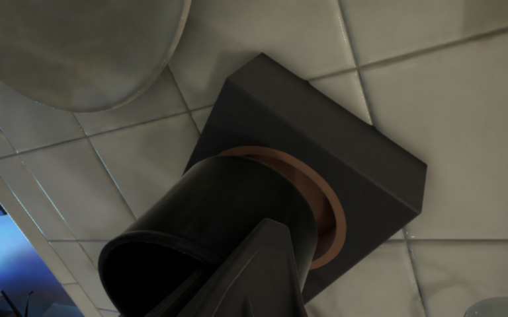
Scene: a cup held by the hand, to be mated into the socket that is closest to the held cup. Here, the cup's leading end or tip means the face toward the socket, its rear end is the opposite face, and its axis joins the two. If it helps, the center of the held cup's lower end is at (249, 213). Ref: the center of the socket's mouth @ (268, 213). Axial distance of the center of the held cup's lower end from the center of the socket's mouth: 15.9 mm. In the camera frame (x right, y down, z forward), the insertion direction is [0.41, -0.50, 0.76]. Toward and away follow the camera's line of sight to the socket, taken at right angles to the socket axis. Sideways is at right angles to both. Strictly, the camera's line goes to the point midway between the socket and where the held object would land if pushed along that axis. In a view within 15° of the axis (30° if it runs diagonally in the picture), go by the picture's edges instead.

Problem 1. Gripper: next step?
Shift the cup 8 mm right and 10 mm to the far side. Then guide it straight in.
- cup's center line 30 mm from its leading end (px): (221, 256)
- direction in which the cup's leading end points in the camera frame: [0.39, -0.51, 0.76]
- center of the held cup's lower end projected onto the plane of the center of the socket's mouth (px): (262, 194)
